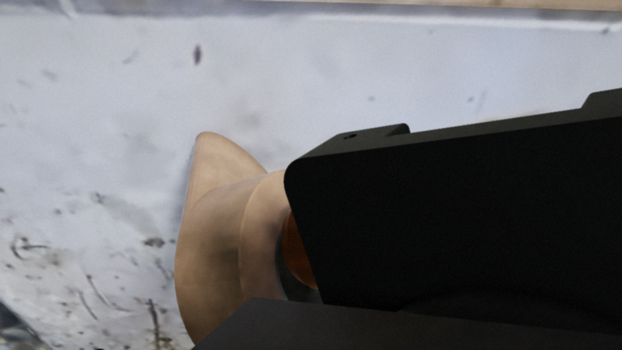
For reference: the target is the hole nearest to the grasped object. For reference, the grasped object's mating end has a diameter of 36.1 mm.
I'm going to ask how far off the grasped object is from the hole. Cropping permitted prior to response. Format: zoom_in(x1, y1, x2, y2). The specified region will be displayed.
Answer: zoom_in(190, 120, 420, 350)
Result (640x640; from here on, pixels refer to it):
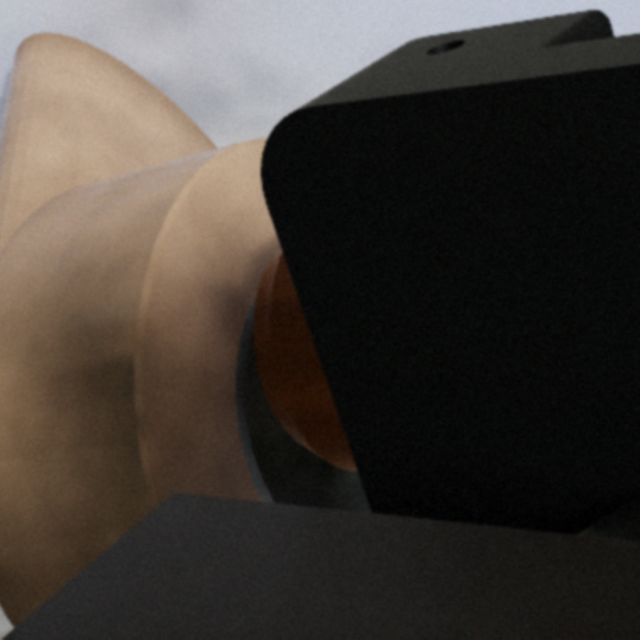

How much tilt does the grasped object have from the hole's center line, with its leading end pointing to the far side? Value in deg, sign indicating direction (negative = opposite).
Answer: 1.1

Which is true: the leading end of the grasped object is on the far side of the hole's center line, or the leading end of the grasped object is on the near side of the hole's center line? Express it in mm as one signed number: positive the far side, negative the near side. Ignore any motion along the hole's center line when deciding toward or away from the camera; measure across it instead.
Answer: -12.3

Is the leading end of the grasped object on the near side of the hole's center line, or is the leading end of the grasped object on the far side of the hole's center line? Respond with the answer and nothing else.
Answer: near side

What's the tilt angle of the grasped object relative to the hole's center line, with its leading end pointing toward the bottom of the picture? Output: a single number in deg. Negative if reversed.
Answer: -1.3

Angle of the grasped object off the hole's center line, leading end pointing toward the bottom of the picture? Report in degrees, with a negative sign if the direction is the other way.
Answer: -1.3

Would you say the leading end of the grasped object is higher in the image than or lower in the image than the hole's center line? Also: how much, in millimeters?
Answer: higher, 9.3 mm

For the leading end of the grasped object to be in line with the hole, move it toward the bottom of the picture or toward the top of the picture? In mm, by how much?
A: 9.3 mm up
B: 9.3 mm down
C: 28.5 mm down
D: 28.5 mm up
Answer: B
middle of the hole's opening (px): x=322, y=408
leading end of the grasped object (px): x=317, y=344
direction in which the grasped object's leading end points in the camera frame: [-0.83, 0.19, 0.53]

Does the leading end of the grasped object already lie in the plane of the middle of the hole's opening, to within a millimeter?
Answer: no
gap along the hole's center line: 8.9 mm
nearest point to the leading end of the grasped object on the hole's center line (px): x=371, y=401
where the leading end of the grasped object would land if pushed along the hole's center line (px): x=267, y=353
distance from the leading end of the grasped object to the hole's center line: 15.4 mm
